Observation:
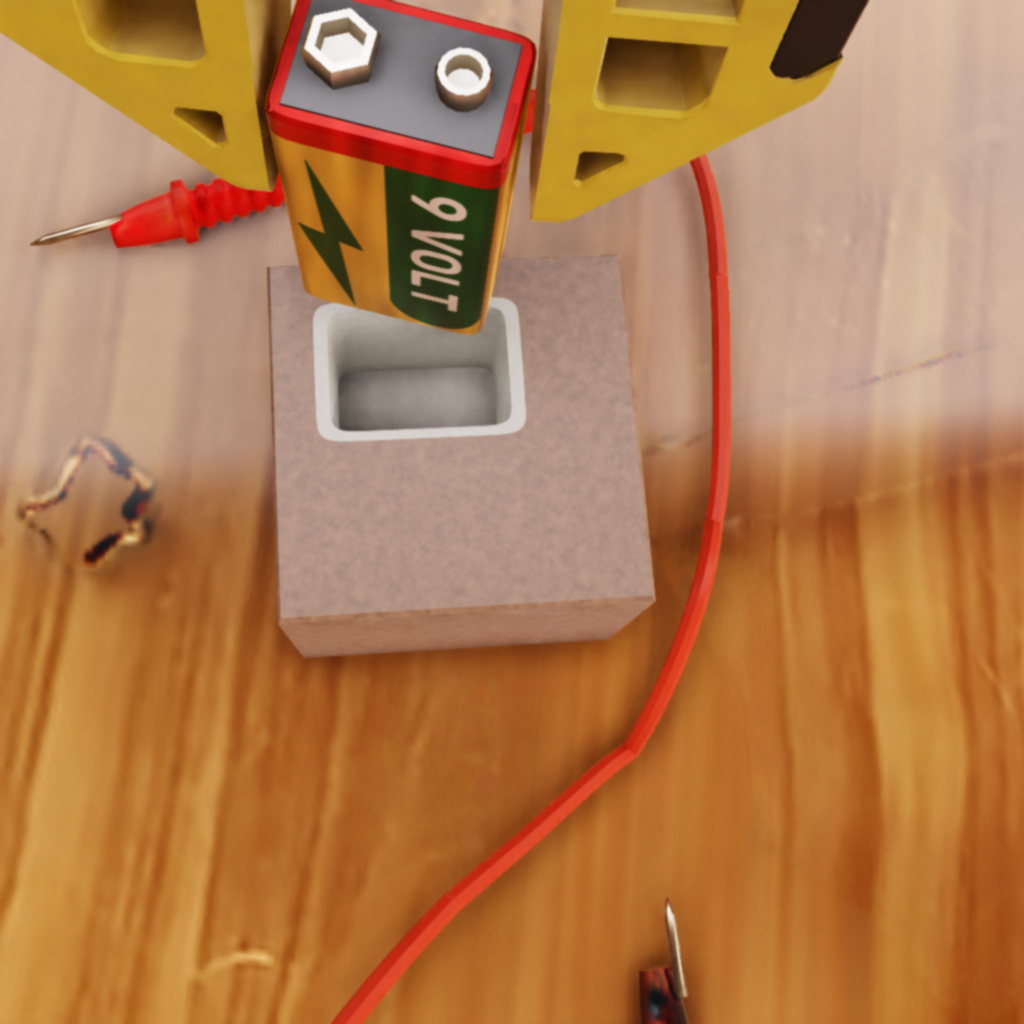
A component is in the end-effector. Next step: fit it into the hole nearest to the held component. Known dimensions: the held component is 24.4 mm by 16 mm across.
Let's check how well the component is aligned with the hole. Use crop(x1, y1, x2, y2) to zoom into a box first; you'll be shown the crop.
crop(50, 0, 680, 630)
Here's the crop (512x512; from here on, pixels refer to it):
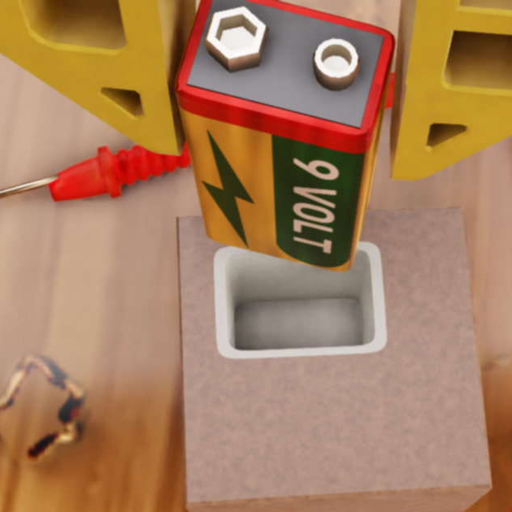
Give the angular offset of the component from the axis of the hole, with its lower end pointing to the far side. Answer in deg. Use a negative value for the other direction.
1
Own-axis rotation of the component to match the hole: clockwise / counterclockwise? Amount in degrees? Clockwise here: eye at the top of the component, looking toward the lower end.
counterclockwise, 17°
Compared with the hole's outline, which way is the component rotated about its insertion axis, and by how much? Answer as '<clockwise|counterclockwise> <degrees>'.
clockwise 17
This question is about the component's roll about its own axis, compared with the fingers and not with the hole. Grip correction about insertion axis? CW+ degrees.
-10°
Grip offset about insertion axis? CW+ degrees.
+10°
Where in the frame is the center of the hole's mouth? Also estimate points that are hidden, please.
(300, 299)
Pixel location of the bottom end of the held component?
(288, 214)
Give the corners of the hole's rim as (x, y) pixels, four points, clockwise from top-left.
(224, 253), (369, 248), (376, 344), (228, 351)
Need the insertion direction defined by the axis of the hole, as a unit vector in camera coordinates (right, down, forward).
[-0.08, 0.22, 0.97]
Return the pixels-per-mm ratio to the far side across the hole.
4.9
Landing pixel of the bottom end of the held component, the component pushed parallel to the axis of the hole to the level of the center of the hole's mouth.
(289, 285)
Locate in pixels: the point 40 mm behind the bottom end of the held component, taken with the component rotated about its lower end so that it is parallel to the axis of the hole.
(286, 80)
